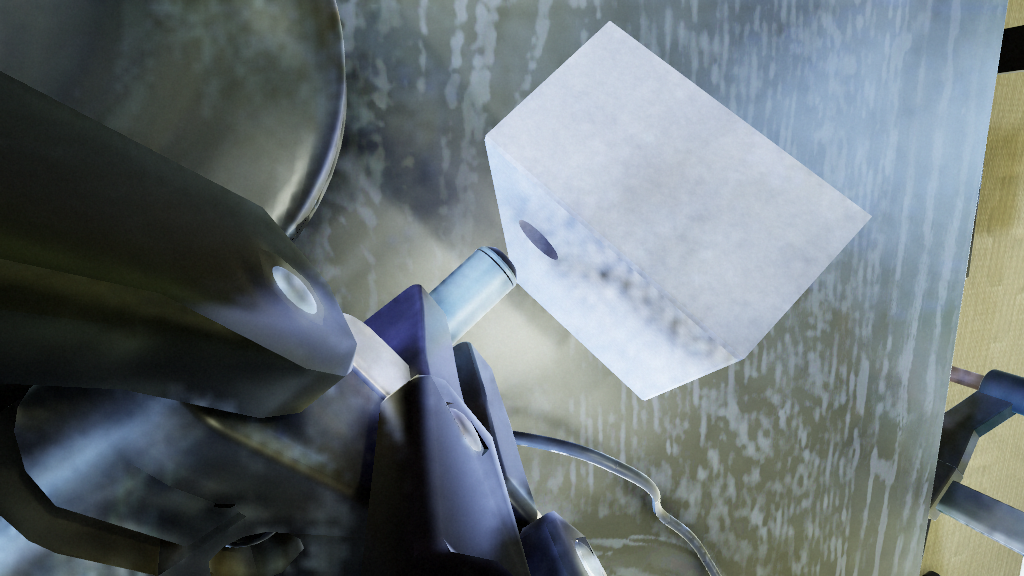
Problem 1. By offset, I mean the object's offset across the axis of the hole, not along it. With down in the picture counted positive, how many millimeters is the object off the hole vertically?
-1.7 mm
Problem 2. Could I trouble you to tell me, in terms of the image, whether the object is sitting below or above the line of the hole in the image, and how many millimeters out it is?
Above, 1.7 mm
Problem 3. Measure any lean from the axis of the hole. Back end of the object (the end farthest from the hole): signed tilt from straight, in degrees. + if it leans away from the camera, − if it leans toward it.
-3.4°
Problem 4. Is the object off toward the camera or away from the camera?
toward the camera
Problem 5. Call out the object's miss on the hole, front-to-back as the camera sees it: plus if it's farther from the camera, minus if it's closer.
-4.3 mm
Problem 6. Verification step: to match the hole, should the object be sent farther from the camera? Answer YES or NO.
YES
